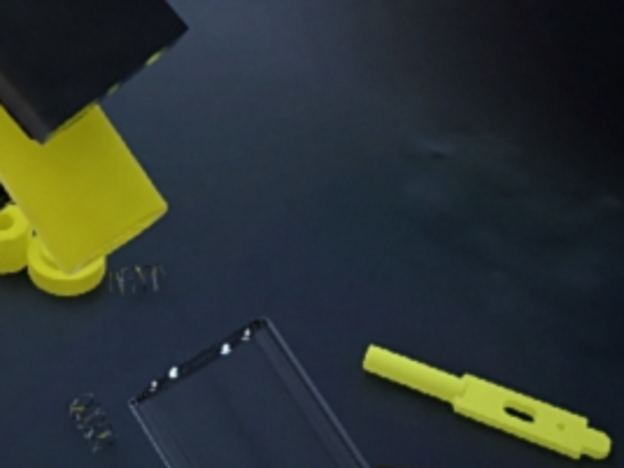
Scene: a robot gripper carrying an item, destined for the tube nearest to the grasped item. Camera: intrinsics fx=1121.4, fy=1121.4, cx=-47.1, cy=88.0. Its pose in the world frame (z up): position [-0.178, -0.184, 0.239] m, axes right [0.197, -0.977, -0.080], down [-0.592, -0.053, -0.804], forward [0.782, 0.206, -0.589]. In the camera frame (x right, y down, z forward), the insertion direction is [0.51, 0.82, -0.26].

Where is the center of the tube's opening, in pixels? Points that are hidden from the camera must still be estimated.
(196, 358)

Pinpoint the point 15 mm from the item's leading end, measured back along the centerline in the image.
(52, 148)

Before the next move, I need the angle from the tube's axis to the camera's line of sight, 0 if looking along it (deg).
87°

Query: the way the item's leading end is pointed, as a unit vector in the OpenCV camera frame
[0.54, 0.80, -0.26]

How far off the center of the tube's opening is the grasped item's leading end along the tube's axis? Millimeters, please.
16.7 mm

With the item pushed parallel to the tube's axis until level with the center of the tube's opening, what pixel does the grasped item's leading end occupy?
(191, 357)

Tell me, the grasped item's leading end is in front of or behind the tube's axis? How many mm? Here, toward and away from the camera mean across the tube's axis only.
Unclear from this view: probably between 2.0 mm behind and 25.0 mm behind. A closer look or another angle would help.

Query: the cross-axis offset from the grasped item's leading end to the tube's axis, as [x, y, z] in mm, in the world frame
[-7.5, -0.5, 8.6]

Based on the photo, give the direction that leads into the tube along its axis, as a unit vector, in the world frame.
[-0.59, -0.60, -0.55]

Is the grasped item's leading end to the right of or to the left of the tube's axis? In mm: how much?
Left, 0.5 mm

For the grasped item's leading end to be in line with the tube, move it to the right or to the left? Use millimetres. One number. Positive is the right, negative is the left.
0.5

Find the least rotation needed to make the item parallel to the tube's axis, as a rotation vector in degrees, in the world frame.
[1, 0, -1]
